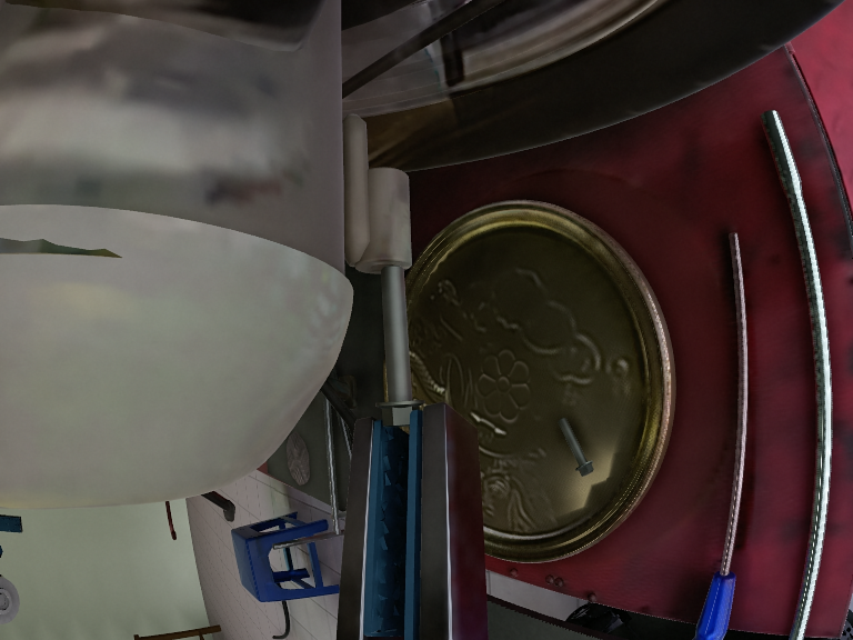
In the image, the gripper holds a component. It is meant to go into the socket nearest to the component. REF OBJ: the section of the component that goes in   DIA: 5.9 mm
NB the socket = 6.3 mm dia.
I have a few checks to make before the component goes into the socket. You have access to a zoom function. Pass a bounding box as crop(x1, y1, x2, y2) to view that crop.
crop(310, 210, 490, 390)
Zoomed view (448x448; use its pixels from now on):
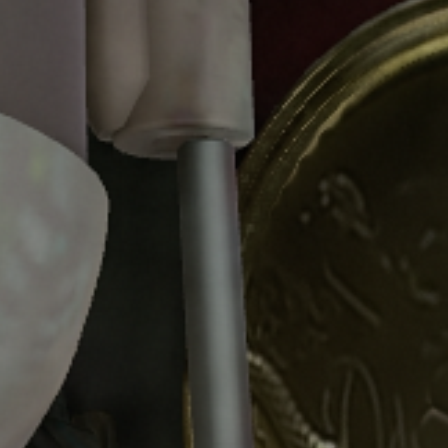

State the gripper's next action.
Tilt the component's rear end 5° away from the viewer, pivoting on its leading end. Shift the component 2.3 mm to the left and 2.8 mm away from the viewer. Then slide it straight in.

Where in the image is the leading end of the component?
(205, 144)

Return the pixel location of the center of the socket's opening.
(183, 143)

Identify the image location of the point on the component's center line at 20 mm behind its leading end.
(216, 335)

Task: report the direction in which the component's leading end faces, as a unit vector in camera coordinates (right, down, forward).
[-0.07, -0.98, 0.21]

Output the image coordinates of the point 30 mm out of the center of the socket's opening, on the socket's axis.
(196, 429)

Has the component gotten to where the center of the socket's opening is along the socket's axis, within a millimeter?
yes

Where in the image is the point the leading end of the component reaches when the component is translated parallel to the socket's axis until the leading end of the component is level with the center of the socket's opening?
(204, 136)
